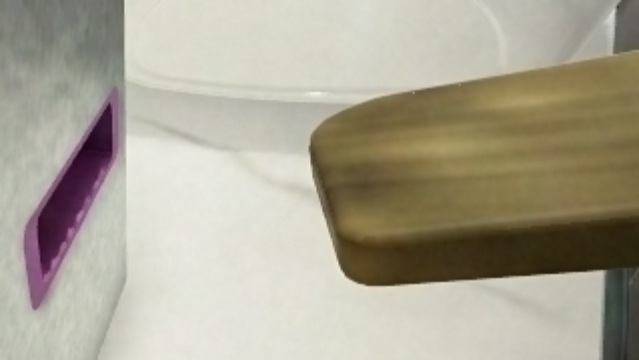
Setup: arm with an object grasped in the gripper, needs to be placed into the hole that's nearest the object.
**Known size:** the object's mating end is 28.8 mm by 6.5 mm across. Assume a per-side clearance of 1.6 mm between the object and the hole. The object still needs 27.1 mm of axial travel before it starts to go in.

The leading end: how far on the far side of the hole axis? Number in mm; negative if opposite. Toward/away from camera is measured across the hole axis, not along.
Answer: -0.5
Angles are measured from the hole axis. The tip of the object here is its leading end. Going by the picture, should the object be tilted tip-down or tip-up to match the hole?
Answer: tip-up
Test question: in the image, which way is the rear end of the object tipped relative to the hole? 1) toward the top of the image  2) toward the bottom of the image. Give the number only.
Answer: 1
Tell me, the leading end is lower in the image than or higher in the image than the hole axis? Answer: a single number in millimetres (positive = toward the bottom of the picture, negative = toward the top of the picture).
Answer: -2.4
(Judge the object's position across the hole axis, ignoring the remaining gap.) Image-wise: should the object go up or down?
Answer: Down
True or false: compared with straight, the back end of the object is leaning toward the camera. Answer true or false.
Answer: true
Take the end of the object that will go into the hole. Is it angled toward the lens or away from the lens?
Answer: Away from the lens
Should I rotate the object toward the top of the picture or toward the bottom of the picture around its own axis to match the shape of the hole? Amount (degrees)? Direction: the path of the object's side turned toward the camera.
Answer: Up, 2 degrees
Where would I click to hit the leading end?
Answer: [312, 186]
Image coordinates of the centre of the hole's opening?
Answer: [81, 182]
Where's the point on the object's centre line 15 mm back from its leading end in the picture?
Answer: [477, 165]
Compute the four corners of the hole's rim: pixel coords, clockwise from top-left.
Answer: [111, 98], [112, 157], [43, 288], [35, 220]
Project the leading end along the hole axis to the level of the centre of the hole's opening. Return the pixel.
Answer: [82, 164]
